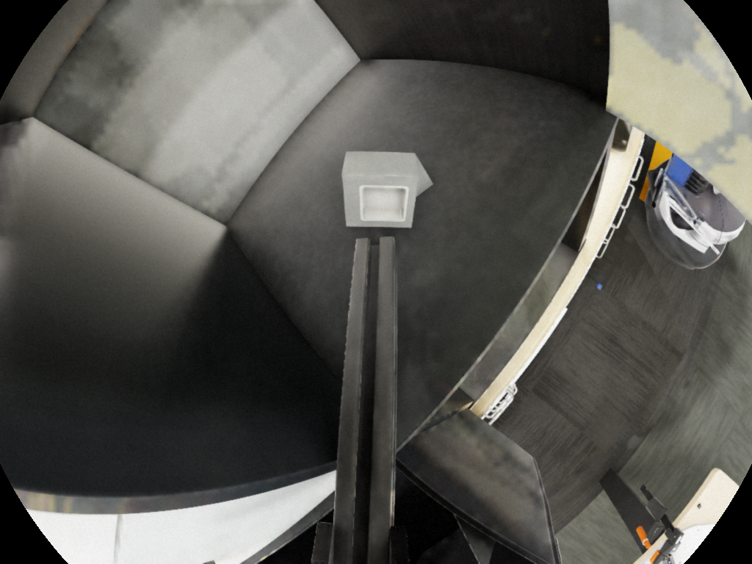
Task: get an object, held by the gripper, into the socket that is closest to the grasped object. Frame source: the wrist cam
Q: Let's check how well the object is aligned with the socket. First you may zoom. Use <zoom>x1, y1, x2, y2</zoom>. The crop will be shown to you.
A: <zoom>250, 120, 490, 360</zoom>
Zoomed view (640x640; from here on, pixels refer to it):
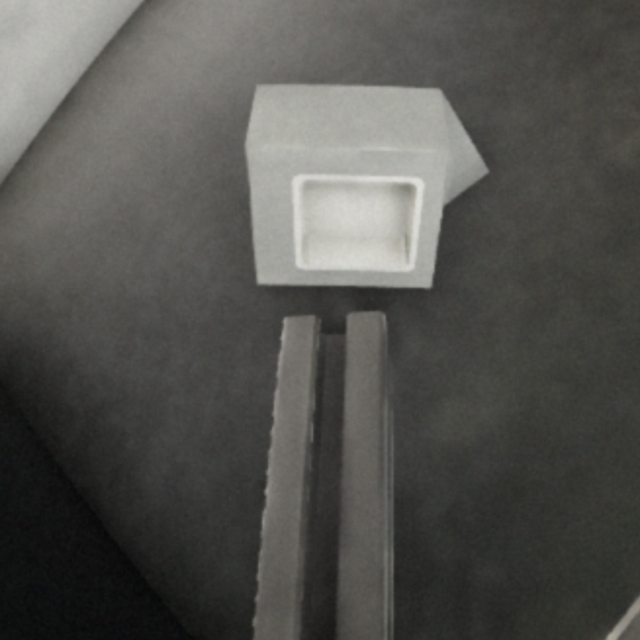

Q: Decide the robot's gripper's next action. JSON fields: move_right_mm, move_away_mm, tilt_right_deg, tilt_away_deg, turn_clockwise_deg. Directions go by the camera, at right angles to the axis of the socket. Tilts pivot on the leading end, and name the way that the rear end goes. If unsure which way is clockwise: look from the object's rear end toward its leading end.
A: {"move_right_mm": 4.1, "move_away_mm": -17.3, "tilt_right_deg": 1, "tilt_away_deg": 0, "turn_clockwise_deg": 8}

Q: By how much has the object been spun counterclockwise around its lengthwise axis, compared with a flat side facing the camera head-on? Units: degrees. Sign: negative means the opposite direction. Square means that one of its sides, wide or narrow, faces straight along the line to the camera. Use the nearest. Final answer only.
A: 9
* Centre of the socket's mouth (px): [356, 225]
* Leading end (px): [339, 347]
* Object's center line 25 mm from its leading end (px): [336, 428]
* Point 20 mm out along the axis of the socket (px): [356, 278]
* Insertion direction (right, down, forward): [0.02, -0.83, 0.56]
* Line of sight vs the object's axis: 49 degrees
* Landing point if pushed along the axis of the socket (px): [341, 272]
